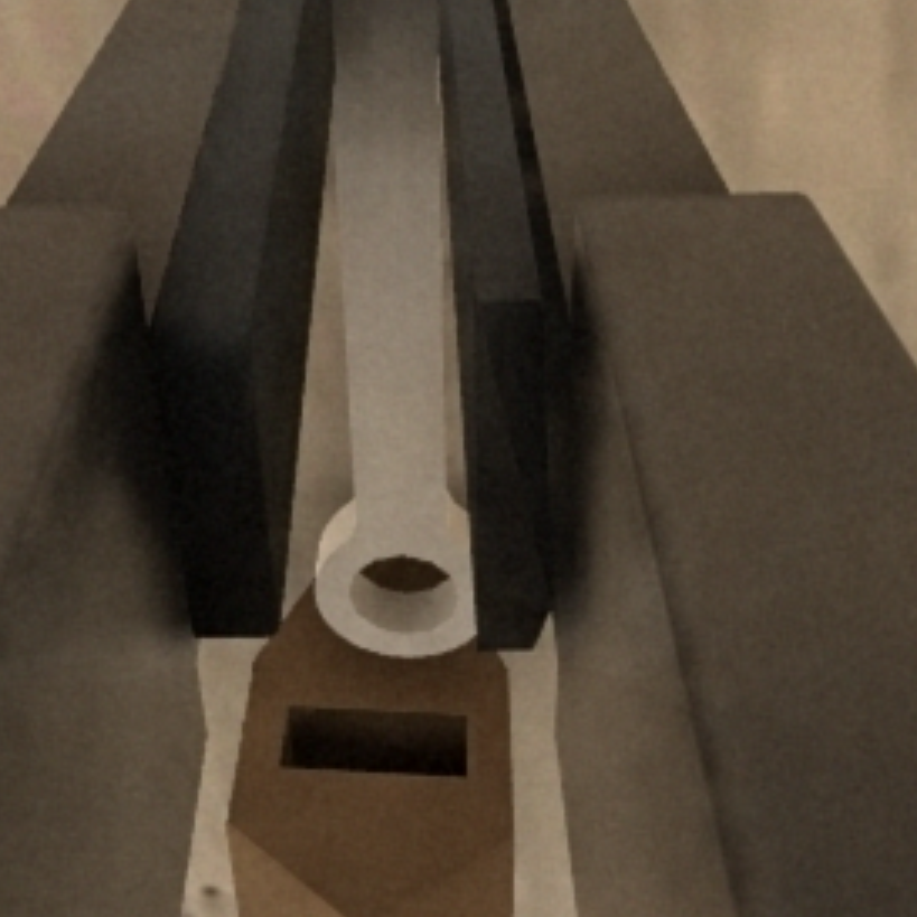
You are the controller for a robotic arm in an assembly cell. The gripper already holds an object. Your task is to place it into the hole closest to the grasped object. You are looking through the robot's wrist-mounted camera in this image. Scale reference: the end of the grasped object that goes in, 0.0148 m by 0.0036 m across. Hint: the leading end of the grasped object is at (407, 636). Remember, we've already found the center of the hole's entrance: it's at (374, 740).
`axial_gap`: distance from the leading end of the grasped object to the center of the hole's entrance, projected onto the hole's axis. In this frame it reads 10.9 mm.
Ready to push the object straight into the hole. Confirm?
Not yet. Move the object 3.3 mm to the left and 1.8 mm toward the viewer. Then push it straight in.
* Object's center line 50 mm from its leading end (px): (385, 142)
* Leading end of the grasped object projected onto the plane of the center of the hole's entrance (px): (410, 716)
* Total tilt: 1.7°
